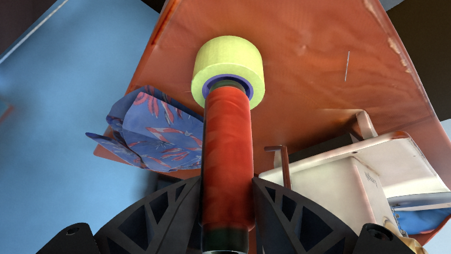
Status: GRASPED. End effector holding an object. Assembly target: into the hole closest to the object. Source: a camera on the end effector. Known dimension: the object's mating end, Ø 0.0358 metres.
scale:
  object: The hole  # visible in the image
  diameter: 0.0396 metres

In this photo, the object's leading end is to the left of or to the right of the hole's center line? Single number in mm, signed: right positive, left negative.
0

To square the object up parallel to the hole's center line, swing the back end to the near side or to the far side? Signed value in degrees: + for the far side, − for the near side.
7

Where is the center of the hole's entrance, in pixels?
(227, 93)

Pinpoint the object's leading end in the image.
(227, 95)

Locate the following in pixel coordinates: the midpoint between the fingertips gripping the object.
(225, 192)

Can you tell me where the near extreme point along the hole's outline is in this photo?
(228, 76)

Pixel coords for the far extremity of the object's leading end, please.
(226, 108)

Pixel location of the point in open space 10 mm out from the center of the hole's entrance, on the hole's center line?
(227, 102)

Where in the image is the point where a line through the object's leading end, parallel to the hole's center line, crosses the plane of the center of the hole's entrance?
(227, 91)
